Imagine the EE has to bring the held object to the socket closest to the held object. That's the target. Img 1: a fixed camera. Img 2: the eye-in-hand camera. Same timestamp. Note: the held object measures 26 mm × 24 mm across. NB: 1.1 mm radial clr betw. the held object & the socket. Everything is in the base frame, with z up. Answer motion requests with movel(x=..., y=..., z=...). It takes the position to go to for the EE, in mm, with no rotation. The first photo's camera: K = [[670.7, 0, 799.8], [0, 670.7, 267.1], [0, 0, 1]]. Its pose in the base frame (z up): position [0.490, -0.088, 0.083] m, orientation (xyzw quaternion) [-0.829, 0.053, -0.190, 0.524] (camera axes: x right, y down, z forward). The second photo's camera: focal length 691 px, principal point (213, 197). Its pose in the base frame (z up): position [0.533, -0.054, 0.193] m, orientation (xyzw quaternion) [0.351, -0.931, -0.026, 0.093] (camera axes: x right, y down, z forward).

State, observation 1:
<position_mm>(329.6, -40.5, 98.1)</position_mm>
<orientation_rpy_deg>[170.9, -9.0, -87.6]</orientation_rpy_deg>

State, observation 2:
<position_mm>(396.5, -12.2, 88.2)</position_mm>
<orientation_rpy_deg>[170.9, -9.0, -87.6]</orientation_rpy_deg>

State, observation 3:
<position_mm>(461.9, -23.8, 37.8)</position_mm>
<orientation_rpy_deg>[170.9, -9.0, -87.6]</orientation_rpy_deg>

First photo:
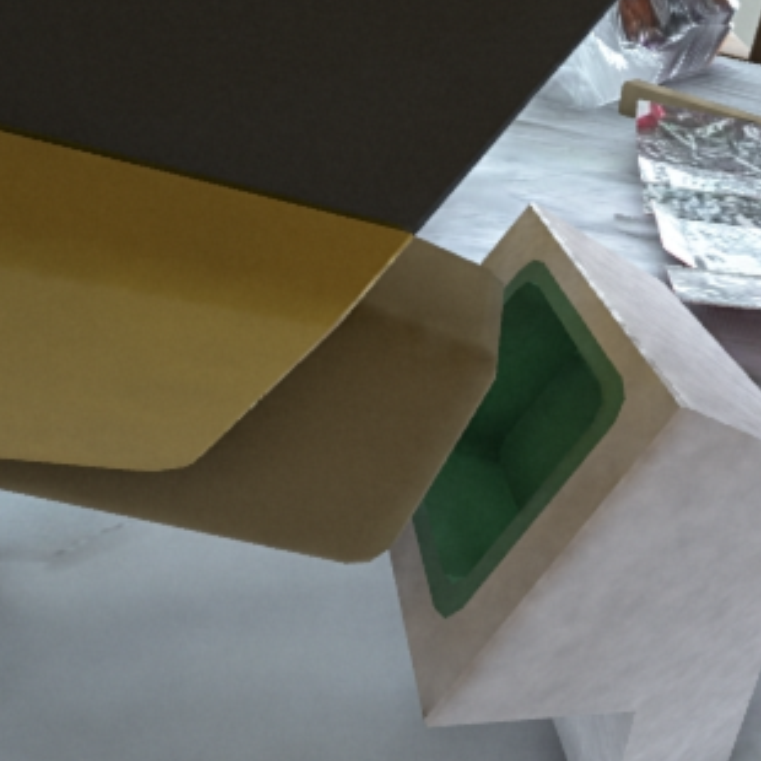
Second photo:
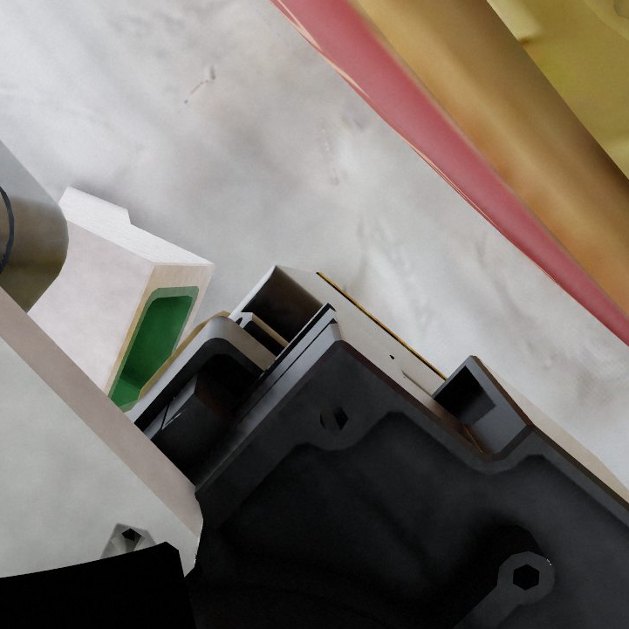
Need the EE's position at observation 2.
(396.5, -12.2, 88.2)
